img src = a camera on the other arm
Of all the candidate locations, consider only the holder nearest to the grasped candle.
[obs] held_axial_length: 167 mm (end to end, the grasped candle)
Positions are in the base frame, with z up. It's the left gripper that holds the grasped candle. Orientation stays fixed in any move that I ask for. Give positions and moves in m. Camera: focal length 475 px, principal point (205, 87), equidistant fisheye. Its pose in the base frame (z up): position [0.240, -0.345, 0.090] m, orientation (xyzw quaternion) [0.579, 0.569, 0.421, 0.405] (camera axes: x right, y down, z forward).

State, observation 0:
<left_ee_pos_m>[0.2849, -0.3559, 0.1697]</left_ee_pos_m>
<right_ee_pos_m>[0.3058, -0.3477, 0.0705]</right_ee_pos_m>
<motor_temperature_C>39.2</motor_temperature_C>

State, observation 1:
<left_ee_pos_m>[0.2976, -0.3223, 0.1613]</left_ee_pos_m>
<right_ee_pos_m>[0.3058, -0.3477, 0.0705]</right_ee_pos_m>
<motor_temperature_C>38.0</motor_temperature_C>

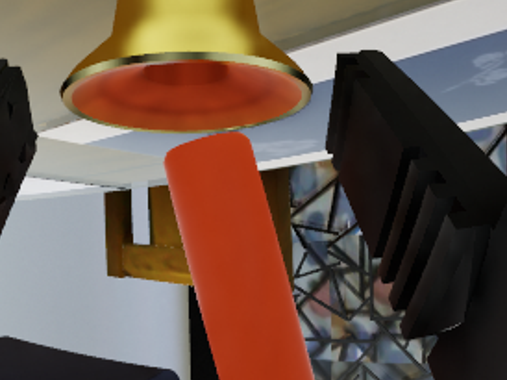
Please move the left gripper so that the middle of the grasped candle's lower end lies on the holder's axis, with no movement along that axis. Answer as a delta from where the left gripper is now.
[0.0035, -0.0024, 0.0000]
